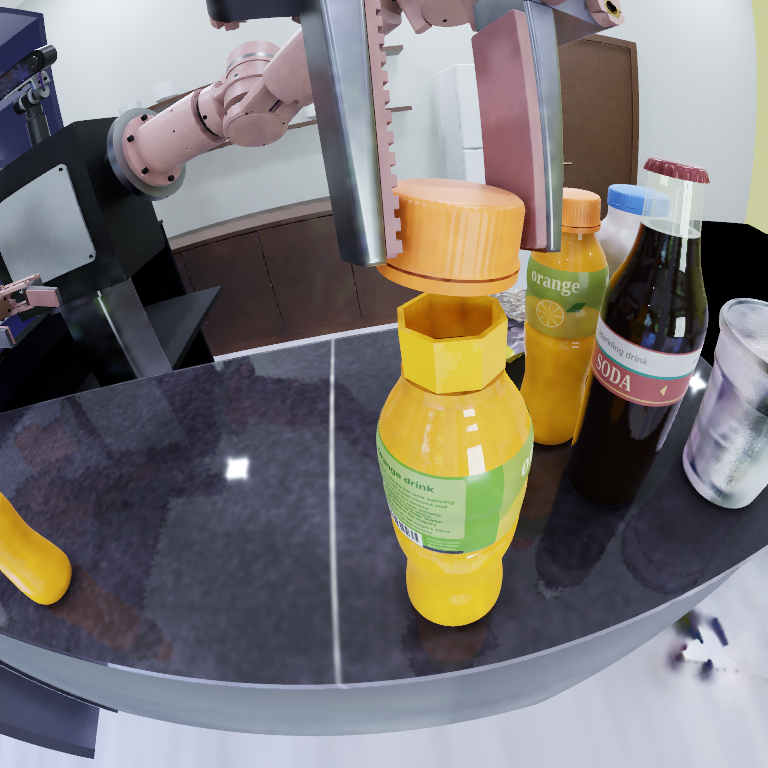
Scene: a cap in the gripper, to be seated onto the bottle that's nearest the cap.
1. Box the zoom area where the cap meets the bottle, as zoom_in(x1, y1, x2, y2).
zoom_in(340, 120, 610, 390)
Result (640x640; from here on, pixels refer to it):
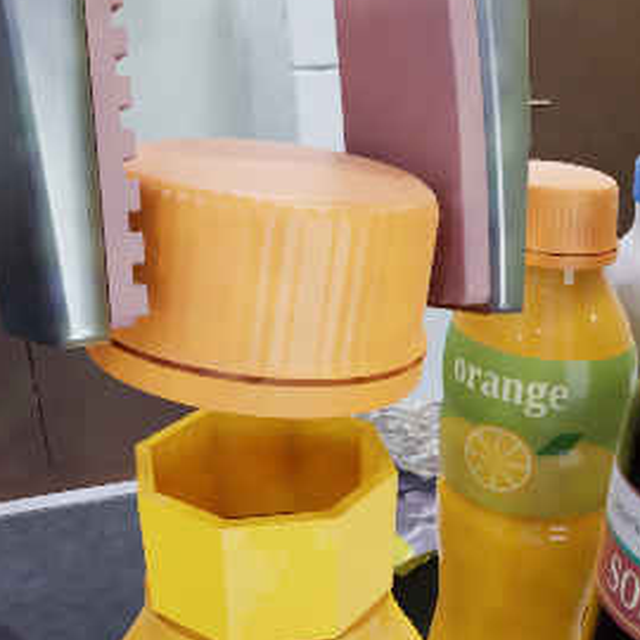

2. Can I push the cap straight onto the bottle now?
Not yet. Tilt the cap's tail end 9° left, pivoting on its lower end. Shift the cap 0.002 m to the near side. Then guide it straight on.

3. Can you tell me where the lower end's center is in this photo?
[253, 343]

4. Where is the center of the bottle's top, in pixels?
[262, 456]

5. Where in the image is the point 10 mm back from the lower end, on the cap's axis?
[263, 243]

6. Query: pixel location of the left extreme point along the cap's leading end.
[85, 331]

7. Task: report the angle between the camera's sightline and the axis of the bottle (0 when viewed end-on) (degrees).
61

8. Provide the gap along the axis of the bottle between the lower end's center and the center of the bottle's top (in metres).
0.011

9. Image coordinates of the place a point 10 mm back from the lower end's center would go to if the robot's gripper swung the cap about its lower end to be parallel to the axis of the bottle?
[246, 243]

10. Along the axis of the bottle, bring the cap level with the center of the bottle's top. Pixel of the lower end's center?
[260, 447]

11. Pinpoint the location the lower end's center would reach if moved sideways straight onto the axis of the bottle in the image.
[255, 351]
